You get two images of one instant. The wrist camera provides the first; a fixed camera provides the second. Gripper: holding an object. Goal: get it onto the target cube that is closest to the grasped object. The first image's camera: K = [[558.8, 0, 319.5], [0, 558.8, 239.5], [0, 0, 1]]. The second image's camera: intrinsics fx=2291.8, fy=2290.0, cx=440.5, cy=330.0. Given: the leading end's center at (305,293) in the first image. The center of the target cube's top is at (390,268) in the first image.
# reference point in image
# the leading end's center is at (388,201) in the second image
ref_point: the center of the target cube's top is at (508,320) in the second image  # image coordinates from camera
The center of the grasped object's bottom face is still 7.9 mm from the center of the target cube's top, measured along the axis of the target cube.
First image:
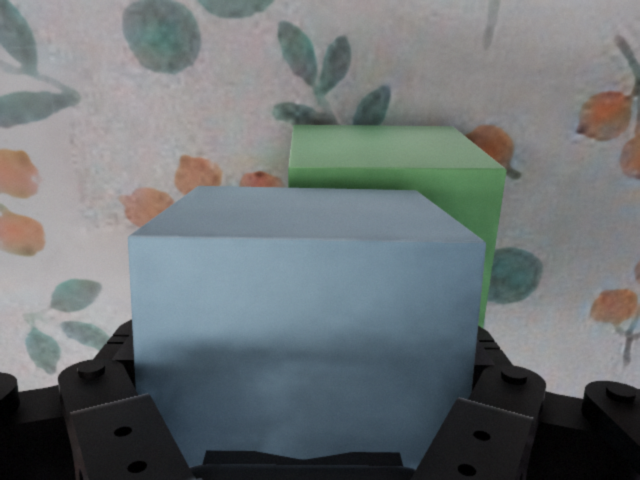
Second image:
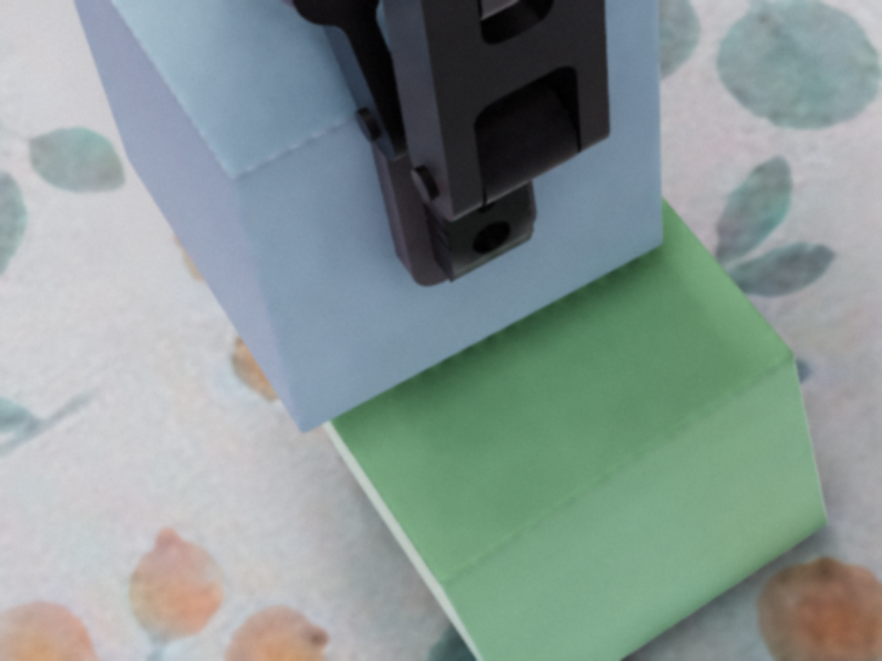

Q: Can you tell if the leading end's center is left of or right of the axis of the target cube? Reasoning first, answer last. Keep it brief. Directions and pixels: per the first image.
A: Leading end at (305,293), target cube at (390,268)
Gap along the axis ≈ 7.9 mm
Pushed straight on, it lands at (305,282)
Its miss has a component of 86.5 px left
Scale that way ≈ 2.93 px/mm
Offset = 86.5 / 2.93 = 29.5 mm
Answer: Left

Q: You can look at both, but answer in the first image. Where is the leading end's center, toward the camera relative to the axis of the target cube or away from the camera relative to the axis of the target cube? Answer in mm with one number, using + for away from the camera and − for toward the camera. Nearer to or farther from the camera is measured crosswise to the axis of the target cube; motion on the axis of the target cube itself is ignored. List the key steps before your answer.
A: The first image: leading end at (305,293), target cube at (390,268)
The second image: leading end at (388,201), target cube at (508,320)
Let g be the gap along the axis, d the offset away from the first image's camera, and s the offset to the right in the first image
s ≈ -29.5 mm
In the first image it looks -1.0 mm out along the axis: 0.44 g + 0.88 d + 0.16 s = -1.0
In the second image it looks 27.1 mm out along the axis: 0.52 g - 0.34 d - 0.78 s = 27.1
Solving: g = 8.0 mm, d = 0.2 mm
Answer: 0.2

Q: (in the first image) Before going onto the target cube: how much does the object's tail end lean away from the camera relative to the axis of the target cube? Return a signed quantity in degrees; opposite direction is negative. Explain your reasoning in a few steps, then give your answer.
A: If it were straight, the object would be seen about 27° from end-on
It's seen about 19° from end-on
Its tail end leans 27 - 19 = 8° toward the camera, so its leading end points away from the camera
Answer: -8
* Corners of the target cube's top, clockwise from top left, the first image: (286,165), (508,168), (480,357), (287,356)
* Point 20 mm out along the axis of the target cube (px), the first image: (400,295)
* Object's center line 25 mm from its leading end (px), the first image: (305,322)
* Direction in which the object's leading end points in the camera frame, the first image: [-0.02, -0.24, 0.97]
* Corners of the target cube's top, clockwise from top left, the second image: (240,290), (571,81), (797,352), (437,586)
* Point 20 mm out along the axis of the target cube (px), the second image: (485,261)
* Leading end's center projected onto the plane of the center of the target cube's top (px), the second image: (398,224)
